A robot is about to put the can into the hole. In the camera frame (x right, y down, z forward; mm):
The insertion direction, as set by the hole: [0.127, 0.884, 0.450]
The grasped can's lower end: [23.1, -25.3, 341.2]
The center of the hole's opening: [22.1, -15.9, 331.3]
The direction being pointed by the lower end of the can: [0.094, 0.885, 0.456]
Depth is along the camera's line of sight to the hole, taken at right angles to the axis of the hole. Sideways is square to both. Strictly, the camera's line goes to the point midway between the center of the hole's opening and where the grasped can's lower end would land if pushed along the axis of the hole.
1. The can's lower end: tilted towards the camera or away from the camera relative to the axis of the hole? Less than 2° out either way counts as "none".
none

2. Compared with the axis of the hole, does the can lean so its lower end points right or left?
left

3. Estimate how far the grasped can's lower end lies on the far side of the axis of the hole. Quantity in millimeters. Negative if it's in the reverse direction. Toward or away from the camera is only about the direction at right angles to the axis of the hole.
13

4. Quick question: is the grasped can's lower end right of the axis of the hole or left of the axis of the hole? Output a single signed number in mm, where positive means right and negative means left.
1
